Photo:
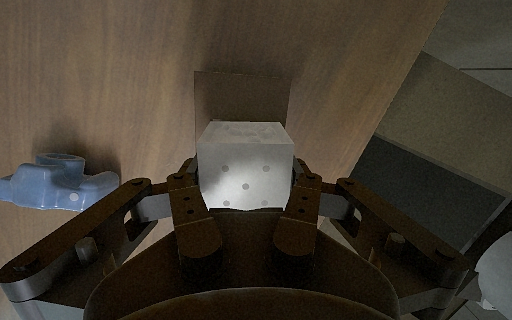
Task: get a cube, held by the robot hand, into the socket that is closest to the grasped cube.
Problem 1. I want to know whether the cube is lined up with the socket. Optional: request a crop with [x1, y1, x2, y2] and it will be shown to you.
[190, 80, 320, 210]
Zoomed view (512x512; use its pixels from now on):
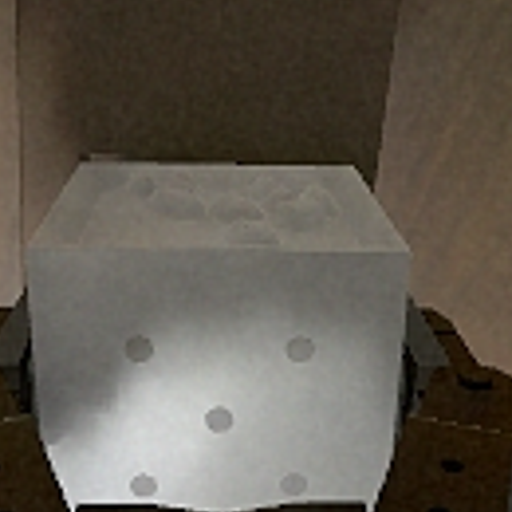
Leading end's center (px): (217,292)
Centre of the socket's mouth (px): (196,278)
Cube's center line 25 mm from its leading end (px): (218,343)
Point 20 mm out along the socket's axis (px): (196,310)
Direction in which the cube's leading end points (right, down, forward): [-0.05, -0.39, 0.92]
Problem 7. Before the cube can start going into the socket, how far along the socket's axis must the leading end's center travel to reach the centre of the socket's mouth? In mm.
Unclear from this far: about 4 to 25 mm. A closer look would settle it.
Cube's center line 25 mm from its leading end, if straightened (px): (219,341)
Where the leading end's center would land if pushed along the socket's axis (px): (215,258)
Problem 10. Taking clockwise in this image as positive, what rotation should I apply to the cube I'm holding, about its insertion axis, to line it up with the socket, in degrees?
+3.3°
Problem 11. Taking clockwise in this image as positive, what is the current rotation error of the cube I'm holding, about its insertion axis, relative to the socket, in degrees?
-3.3°
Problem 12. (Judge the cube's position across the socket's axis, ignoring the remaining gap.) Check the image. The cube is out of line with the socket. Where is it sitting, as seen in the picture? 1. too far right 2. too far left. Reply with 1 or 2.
1
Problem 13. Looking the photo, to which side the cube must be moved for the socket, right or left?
Left
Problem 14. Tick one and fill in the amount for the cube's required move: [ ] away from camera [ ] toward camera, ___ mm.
Away from camera, 4.7 mm
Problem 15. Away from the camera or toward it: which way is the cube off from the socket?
toward
